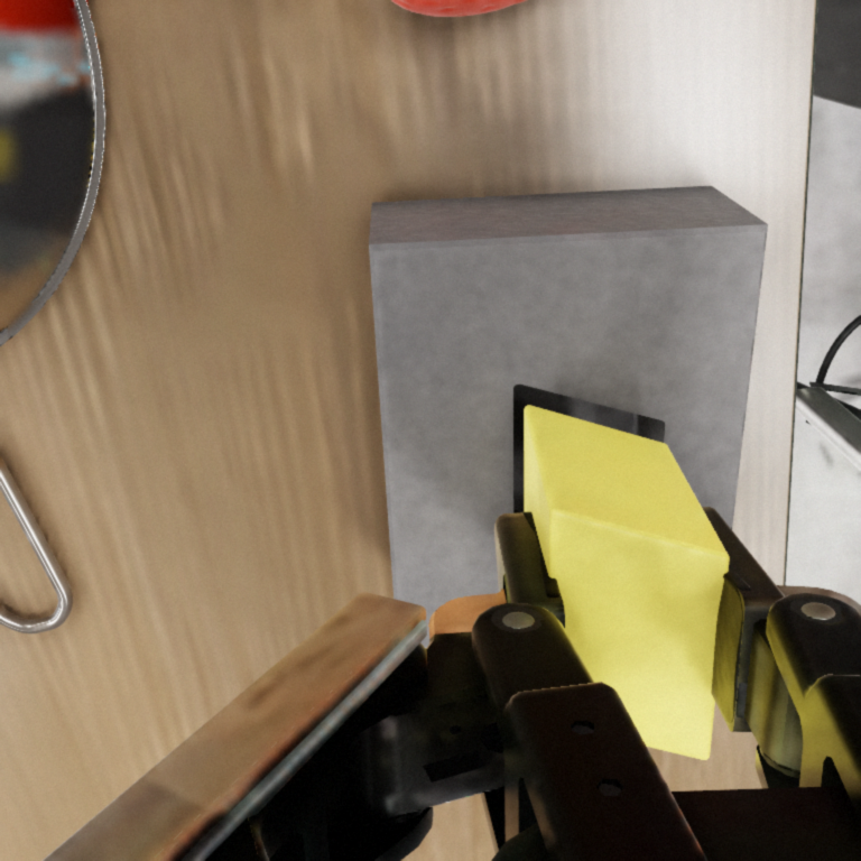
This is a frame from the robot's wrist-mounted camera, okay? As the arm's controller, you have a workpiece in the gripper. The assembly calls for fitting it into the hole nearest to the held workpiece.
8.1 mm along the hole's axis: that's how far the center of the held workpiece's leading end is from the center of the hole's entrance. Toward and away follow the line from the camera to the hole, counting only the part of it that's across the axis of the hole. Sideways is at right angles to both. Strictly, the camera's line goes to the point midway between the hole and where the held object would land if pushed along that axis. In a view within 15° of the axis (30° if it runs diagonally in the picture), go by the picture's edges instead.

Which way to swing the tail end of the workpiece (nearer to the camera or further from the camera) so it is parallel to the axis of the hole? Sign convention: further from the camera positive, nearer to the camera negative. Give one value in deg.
3
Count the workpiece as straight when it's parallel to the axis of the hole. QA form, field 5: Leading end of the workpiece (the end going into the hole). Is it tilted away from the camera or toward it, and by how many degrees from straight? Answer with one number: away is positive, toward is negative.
3°
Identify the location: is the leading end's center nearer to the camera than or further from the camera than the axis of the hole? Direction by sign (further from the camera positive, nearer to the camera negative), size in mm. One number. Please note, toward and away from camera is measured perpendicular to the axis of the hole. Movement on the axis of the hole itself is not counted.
0
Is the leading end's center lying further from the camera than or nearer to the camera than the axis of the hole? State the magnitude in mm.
0 mm
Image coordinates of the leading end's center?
(593, 516)
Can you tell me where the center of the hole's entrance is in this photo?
(586, 496)
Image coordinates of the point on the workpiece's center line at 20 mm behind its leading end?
(611, 572)
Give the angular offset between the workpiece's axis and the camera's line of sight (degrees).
31
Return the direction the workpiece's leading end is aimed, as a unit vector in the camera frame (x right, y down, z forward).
[0.00, -0.40, 0.91]
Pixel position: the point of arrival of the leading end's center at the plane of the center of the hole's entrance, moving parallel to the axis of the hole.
(585, 495)
